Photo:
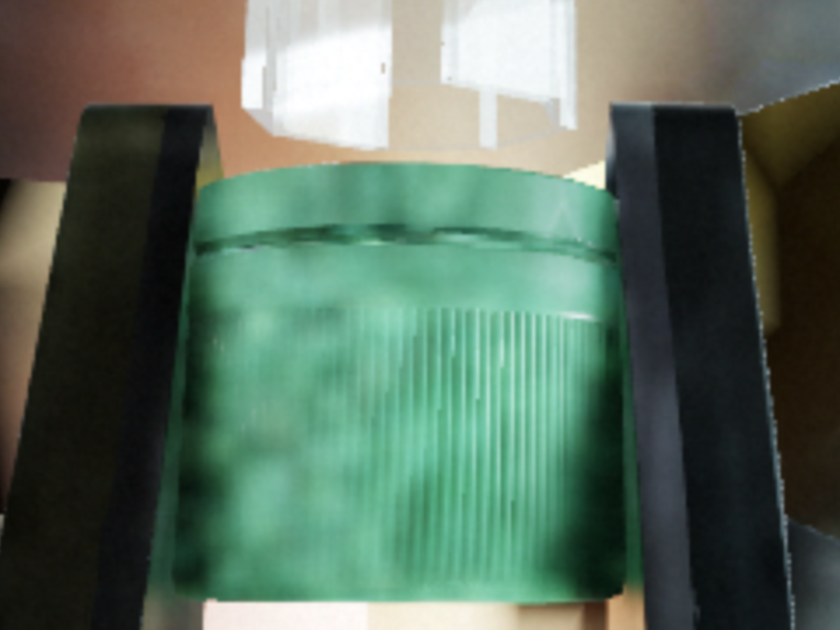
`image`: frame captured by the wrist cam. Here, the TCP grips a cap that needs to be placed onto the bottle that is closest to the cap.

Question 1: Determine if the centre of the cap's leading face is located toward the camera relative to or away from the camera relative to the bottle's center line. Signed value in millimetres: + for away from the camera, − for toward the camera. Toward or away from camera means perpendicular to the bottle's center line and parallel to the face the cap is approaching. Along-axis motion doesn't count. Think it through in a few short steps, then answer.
Leading end at (406, 204), bottle at (412, 117)
Gap along the axis ≈ 5.7 mm
Pushed straight on, it lands at (408, 108)
Its miss has a component of 9.8 px toward the camera
Scale that way ≈ 3.7 px/mm
Offset = 9.8 / 3.7 = 2.6 mm
So: -2.6
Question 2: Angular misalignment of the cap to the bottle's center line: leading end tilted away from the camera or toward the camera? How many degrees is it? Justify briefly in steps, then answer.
If it were straight, the cap would be seen about 80° from end-on
It's seen about 80° from end-on
Its tail end leans 80 - 80 = 0°
So: 0 deg
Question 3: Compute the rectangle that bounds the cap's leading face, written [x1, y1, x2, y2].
[191, 160, 620, 239]
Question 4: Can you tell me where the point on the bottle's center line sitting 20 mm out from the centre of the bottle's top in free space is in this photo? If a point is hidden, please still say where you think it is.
(404, 468)
